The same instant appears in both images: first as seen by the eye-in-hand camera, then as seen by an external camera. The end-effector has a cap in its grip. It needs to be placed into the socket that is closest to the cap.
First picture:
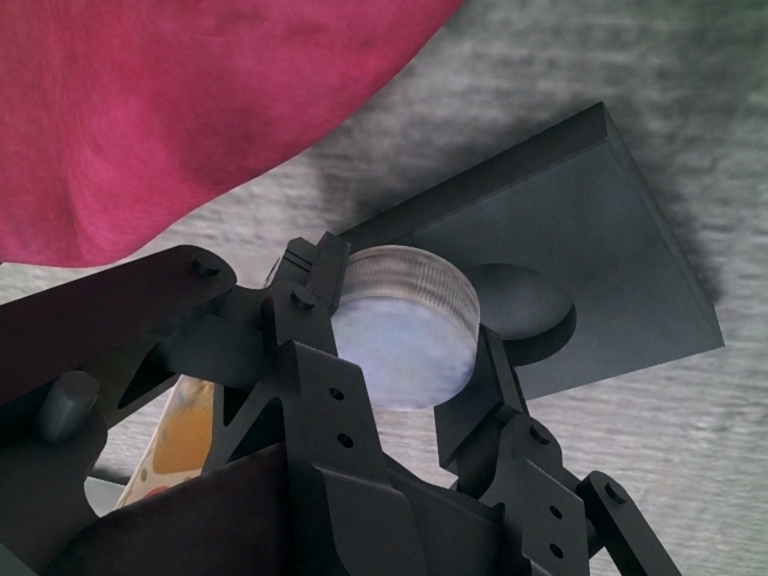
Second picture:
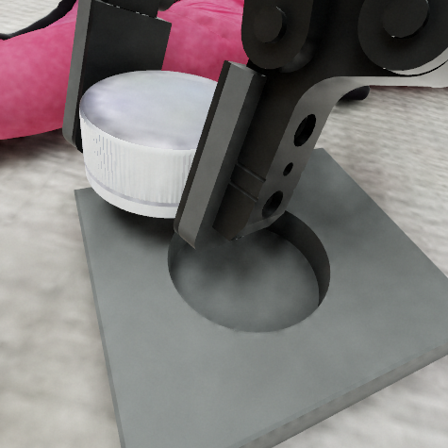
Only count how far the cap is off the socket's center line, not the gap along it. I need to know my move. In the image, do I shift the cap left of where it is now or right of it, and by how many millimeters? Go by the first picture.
Right of it, 26.2 mm

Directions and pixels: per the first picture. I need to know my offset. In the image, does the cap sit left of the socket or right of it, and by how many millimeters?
Left of it, 26.2 mm

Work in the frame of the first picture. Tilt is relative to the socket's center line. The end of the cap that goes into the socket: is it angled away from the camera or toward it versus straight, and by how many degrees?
Away from the camera, 3.5°

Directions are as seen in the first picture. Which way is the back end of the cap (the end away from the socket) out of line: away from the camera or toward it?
Toward it

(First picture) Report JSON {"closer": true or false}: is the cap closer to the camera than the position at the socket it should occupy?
{"closer": true}

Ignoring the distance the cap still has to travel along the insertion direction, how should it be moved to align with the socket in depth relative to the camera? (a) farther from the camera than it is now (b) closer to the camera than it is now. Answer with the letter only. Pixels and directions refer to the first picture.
a

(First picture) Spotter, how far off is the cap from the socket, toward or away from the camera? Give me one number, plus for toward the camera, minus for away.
+11.7 mm
